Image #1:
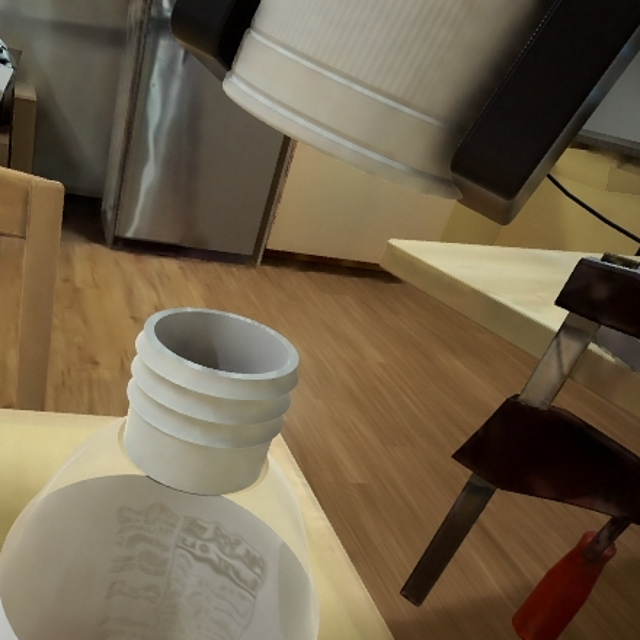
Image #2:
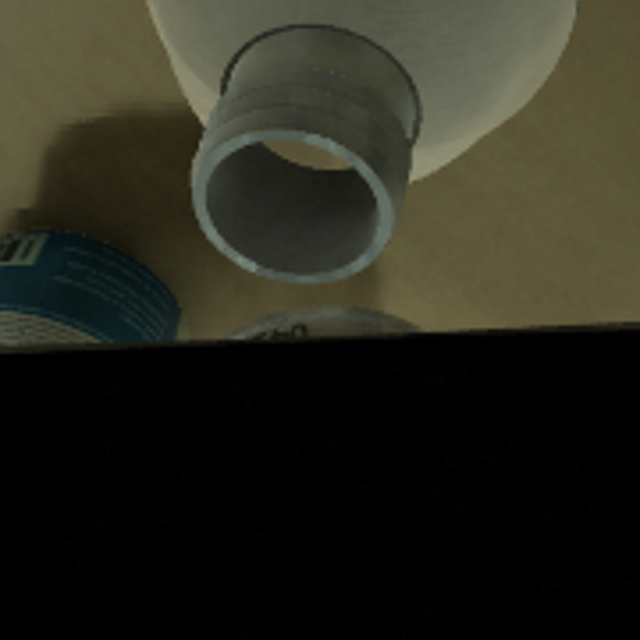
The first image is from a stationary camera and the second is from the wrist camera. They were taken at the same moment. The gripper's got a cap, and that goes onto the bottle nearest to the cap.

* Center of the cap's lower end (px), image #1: (341, 139)
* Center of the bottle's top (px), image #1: (221, 340)
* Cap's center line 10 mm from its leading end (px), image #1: (386, 52)
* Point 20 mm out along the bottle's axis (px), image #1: (254, 213)
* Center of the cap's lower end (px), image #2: (326, 412)
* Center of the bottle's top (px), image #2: (291, 209)
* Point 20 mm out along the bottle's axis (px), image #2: (260, 319)
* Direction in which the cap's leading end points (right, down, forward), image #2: [-0.02, -0.54, 0.84]
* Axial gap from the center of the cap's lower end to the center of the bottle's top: 32 mm
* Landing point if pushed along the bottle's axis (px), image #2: (369, 225)
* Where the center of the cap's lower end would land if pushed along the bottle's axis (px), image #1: (270, 366)
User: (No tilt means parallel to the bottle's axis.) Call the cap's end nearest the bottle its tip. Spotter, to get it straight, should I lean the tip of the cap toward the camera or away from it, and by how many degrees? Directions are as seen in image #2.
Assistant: Toward the camera, 4°
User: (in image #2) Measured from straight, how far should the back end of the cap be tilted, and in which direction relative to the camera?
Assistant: 4°, away from the camera
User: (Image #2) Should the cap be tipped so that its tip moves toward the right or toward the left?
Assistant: Its tip should move toward the right.
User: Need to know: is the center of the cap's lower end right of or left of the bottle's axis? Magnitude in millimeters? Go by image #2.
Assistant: Right, 10 mm
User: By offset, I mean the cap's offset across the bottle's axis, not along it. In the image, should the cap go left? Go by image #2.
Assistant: Yes
